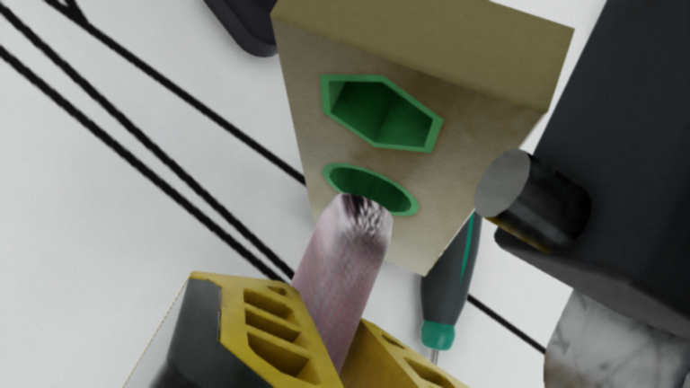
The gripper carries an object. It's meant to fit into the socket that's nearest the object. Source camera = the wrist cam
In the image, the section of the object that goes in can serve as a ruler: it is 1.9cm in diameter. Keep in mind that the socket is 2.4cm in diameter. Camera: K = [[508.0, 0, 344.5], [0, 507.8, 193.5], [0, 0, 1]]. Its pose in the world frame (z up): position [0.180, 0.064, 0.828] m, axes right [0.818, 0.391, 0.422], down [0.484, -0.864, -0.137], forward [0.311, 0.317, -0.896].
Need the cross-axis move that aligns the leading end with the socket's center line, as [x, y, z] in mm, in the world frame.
[1.5, 0.0, -4.9]
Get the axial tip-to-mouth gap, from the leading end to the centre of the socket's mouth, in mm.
5.2
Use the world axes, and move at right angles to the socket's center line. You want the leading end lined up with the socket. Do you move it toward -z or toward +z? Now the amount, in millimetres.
4.9 mm -z
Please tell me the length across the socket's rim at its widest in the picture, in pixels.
89
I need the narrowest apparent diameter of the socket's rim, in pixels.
30
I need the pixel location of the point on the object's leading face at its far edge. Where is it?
(362, 210)
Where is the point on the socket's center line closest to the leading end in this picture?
(362, 207)
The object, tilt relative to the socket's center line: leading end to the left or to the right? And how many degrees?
1° left
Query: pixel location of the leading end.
(366, 202)
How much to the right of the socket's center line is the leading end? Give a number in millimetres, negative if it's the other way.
+0.5
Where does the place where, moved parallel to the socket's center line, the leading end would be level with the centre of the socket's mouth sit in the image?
(373, 185)
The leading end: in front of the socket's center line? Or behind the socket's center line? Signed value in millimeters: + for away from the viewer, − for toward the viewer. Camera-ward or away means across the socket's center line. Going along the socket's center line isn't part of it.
-5.1
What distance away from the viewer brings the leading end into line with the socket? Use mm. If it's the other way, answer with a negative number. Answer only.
+5.1
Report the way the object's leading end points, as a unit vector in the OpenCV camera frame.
[0.38, -0.88, 0.29]
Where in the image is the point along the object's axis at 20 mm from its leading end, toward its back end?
(336, 274)
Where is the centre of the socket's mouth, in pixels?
(369, 190)
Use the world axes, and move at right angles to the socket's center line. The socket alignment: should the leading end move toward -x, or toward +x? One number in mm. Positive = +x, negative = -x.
+1.5
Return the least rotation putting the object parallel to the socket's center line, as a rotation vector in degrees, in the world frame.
[-1, 0, -2]
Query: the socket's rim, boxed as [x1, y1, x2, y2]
[329, 167, 411, 212]
